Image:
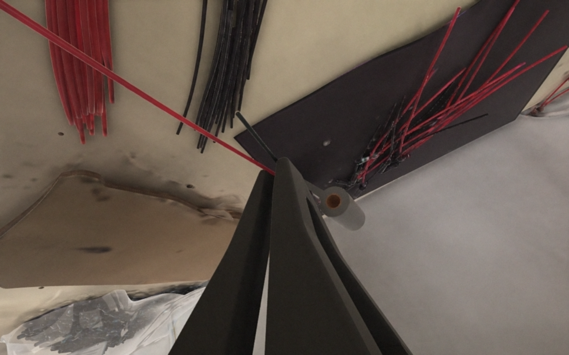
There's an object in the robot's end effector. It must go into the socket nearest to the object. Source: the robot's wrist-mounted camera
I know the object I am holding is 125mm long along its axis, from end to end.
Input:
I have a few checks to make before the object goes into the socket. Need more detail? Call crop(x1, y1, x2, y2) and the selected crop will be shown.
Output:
crop(260, 150, 360, 250)
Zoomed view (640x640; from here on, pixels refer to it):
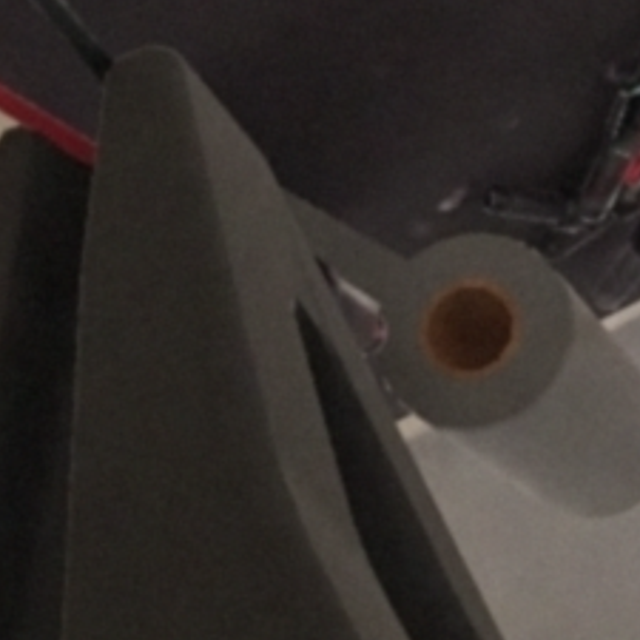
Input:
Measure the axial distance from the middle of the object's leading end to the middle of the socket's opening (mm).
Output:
11 mm
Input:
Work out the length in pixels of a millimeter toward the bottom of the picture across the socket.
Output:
11.6
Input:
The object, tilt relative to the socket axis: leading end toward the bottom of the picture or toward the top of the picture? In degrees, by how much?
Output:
Up, 1°
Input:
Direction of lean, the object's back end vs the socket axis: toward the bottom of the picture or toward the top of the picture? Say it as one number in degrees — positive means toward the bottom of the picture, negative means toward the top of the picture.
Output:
1
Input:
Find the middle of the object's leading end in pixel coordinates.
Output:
(368, 336)
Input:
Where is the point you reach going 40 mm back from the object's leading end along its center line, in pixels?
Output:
(100, 156)
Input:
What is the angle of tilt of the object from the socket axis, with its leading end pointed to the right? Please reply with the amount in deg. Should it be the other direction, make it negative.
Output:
1
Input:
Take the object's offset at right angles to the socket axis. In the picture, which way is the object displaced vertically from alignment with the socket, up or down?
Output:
Down
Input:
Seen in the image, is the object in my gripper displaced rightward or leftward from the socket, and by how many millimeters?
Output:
Leftward, 5 mm
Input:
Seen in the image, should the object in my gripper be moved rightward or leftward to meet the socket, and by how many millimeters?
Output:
Rightward, 5 mm
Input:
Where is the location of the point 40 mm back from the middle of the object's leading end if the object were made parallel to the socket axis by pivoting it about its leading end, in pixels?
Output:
(113, 141)
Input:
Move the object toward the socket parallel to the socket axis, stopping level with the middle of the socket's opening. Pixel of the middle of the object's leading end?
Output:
(417, 373)
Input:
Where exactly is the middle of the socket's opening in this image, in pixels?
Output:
(469, 328)
